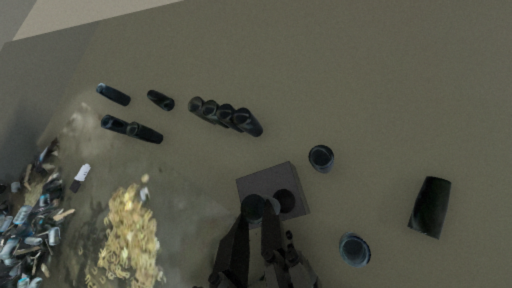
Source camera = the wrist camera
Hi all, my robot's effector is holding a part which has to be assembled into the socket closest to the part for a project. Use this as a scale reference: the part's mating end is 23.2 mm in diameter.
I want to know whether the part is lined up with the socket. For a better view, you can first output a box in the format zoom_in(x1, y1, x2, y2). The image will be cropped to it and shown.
zoom_in(220, 150, 320, 250)
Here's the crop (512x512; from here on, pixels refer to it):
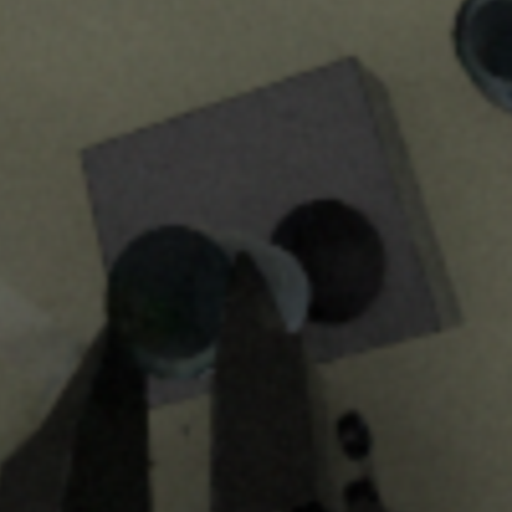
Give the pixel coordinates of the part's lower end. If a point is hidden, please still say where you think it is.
(264, 293)
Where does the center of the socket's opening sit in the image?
(325, 261)
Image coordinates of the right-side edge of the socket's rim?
(386, 260)
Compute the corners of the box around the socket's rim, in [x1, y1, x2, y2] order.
[266, 198, 386, 325]
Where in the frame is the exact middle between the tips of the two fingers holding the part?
(188, 286)
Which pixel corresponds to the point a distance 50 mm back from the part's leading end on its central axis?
(176, 301)
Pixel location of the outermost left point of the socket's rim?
(266, 261)
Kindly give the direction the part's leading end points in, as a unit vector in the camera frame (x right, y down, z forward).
[0.35, 0.25, 0.90]
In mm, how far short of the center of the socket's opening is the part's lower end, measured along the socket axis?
Unclear from nearly end-on: roughly 0 to 23 mm. A look from the side would help.
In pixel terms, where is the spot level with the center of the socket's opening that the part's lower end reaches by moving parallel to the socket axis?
(267, 292)
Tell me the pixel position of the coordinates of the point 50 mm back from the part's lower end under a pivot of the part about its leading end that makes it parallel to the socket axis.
(176, 295)
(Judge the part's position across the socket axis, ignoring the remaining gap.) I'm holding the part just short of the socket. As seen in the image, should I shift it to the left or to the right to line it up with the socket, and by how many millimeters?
To the right, 12.3 mm
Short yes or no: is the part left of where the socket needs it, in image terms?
Yes
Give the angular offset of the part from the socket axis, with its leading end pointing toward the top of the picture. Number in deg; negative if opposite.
1
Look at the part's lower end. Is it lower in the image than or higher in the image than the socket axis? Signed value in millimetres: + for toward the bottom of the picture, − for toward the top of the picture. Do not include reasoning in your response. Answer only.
6.2
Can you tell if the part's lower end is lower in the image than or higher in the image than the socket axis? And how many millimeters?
Lower, 6.2 mm
